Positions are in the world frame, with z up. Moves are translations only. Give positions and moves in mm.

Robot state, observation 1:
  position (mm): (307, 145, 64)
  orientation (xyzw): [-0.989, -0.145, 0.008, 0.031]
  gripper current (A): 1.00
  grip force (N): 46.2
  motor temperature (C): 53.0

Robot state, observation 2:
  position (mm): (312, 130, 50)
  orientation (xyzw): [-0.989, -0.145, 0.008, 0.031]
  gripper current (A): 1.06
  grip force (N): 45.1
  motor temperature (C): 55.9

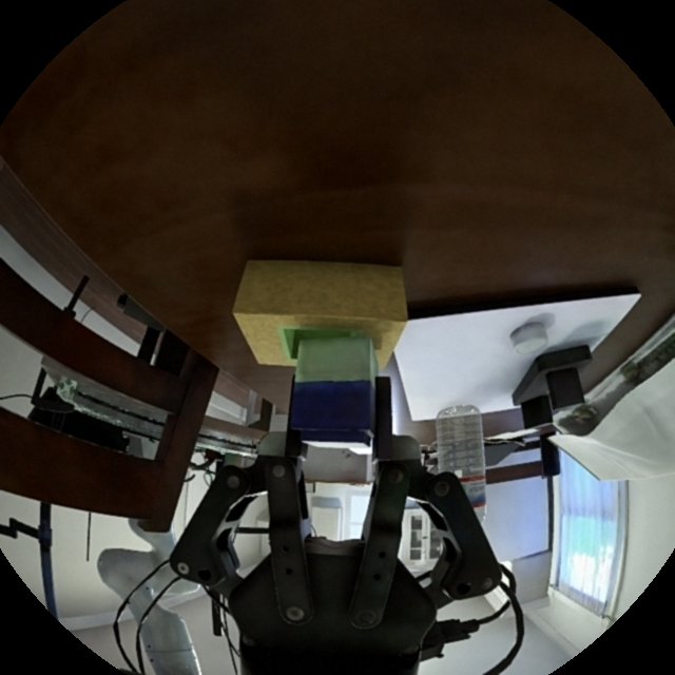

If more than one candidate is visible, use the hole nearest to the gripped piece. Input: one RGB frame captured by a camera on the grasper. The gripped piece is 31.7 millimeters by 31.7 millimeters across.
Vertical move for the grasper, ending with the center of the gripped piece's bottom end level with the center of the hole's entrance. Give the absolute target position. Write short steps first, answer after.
Now at (312, 130, 50)
Move by (0, 0, -5)
x: 312 + 0 = 312
y: 130 + 0 = 130
z: 50 - 5 = 45
So: (312, 130, 45)

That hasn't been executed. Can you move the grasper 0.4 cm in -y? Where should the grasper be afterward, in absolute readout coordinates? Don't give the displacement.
(312, 126, 50)
